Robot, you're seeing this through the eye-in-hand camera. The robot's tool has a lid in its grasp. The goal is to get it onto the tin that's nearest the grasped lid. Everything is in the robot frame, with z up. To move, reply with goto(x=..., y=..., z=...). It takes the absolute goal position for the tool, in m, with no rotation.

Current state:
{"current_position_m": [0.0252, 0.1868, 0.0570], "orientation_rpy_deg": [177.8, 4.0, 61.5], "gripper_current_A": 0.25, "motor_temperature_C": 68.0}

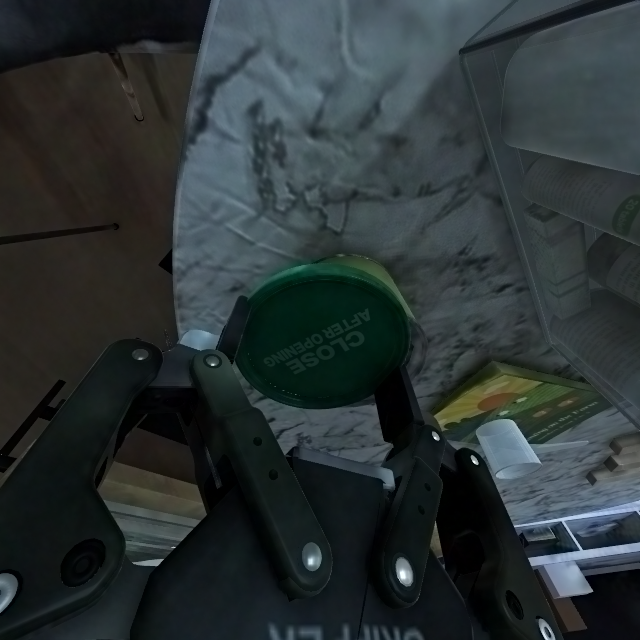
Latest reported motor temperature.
68.0 C
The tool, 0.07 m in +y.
goto(x=0.0252, y=0.2568, z=0.0570)
